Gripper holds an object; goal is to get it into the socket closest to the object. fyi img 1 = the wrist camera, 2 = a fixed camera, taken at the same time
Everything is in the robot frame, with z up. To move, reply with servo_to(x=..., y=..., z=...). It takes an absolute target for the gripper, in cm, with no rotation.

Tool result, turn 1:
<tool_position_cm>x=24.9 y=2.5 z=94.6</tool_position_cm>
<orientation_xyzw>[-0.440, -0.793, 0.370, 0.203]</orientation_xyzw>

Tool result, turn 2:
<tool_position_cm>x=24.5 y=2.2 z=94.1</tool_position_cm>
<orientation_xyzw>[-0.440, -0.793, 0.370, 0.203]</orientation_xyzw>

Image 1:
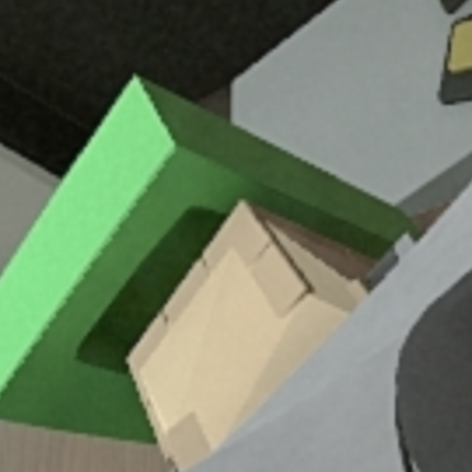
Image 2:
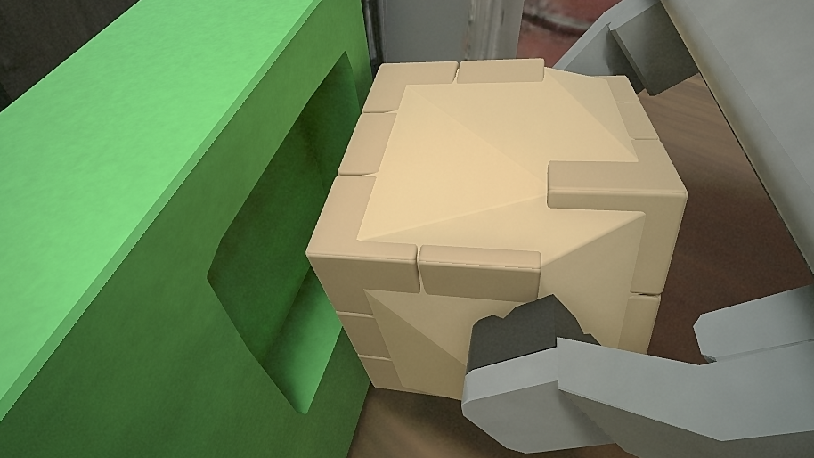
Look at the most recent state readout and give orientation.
[-0.440, -0.793, 0.370, 0.203]
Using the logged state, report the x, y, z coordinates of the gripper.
x=24.5 y=2.2 z=94.1
